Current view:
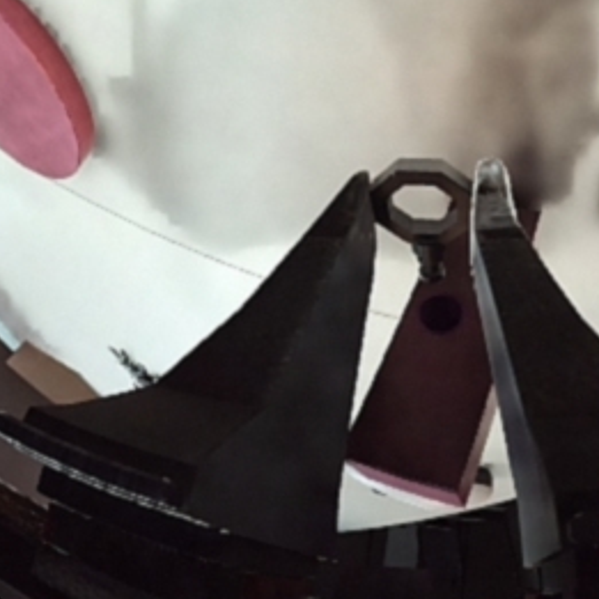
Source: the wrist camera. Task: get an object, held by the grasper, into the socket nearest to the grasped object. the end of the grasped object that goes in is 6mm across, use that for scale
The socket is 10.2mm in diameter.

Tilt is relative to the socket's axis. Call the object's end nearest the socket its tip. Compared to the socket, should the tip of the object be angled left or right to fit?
Right.
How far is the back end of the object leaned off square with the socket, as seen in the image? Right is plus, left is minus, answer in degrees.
2°
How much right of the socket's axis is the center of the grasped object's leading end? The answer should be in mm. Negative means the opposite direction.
-0.3
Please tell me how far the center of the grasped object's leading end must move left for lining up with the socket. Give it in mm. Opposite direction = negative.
-0.3
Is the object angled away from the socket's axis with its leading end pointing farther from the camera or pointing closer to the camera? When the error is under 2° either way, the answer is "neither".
closer
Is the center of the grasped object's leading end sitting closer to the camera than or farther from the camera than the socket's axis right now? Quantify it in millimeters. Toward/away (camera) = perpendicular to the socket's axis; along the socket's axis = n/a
farther, 7.4 mm
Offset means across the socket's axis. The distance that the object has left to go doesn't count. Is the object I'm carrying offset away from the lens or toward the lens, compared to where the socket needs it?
It's offset away from the lens.
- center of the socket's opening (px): (440, 313)
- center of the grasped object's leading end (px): (432, 279)
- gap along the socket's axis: 4.1 mm
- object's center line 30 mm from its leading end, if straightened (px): (418, 201)
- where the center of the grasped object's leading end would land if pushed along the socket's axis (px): (434, 287)
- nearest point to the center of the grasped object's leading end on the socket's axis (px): (438, 305)
